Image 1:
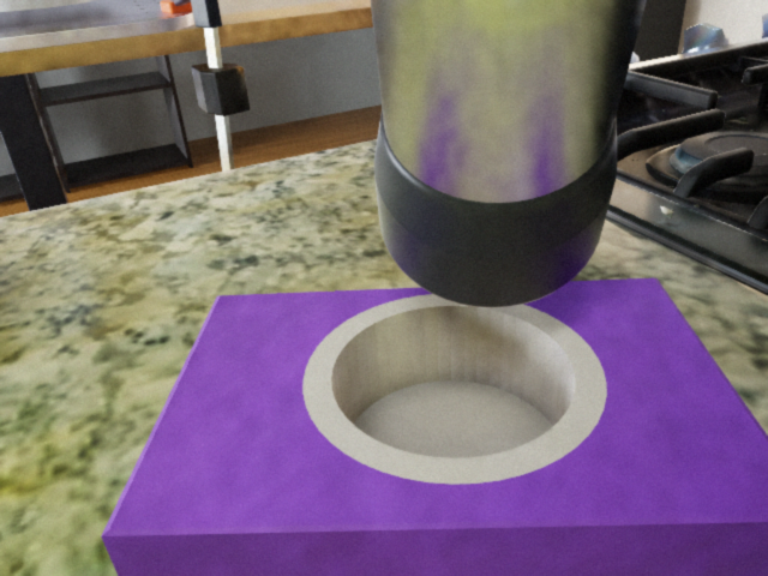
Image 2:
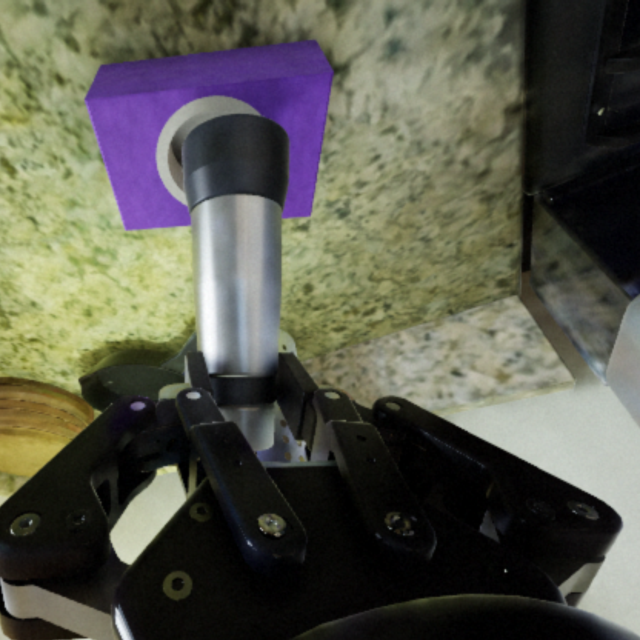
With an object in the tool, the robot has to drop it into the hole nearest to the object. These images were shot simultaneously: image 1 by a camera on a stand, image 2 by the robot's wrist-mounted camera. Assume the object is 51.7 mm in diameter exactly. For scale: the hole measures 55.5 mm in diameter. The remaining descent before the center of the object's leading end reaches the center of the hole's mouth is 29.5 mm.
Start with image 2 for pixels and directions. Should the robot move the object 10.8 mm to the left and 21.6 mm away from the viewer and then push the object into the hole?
No. Swing the object's rear end 2° to the right and 32° toward the viewer, pivoting on its leading end. Then make that move, and guide it straight in.
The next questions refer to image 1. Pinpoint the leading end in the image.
(488, 212)
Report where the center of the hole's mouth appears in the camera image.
(450, 369)
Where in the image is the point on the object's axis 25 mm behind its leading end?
(493, 142)
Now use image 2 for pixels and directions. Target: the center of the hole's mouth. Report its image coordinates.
(215, 161)
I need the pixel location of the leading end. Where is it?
(235, 147)
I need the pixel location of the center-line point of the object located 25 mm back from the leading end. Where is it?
(235, 196)
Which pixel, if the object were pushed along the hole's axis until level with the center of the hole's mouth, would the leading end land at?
(232, 120)
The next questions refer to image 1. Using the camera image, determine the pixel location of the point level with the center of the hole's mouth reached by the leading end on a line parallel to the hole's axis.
(486, 317)
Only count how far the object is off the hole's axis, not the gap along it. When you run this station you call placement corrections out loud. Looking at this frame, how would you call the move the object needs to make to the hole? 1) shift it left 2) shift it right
1
